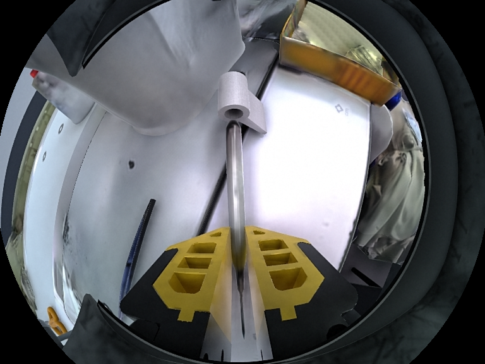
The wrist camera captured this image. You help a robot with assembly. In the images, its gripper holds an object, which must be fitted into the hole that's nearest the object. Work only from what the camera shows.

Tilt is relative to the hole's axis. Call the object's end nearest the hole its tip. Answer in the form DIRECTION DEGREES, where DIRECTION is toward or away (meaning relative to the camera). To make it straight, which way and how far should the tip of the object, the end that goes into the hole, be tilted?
away 4.1
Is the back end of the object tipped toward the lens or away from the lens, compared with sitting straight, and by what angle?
Away from the lens, 4.1°
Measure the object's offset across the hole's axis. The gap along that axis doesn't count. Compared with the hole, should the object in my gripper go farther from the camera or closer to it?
It should go closer to the camera.
